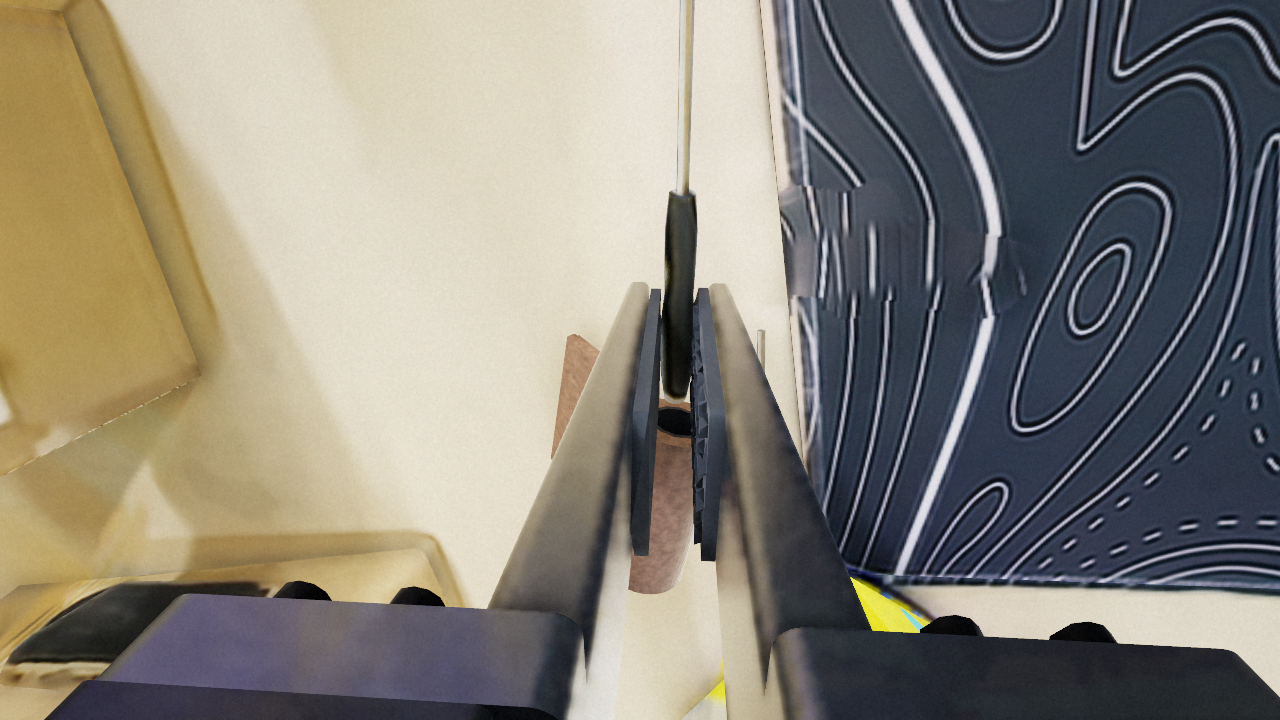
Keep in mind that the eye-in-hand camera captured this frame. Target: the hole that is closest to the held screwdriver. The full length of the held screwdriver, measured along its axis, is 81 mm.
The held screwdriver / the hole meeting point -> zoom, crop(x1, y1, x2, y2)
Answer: crop(560, 260, 790, 490)
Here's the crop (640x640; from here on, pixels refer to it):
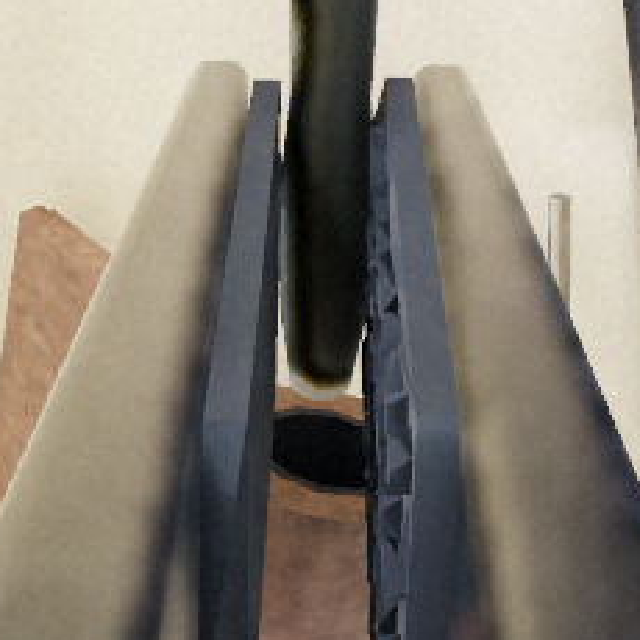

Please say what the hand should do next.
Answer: Tilt the held screwdriver's rear end 8° right and 14° farther from the camera, pivoting on its leading end. Shift the held screwdriver 2.0 mm right. Then guide it straight in.

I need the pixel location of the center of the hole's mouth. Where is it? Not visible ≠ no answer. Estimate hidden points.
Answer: [328, 449]

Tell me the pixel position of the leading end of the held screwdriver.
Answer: [320, 380]

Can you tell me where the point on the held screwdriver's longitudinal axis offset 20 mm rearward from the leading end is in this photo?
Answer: [327, 171]

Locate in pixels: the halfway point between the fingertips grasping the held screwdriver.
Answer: [326, 227]

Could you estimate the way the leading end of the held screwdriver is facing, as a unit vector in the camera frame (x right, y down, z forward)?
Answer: [0.01, 0.79, 0.61]

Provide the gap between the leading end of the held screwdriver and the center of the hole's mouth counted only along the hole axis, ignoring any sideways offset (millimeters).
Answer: 6.1

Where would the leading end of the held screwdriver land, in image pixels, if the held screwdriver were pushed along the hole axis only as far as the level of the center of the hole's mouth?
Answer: [305, 443]
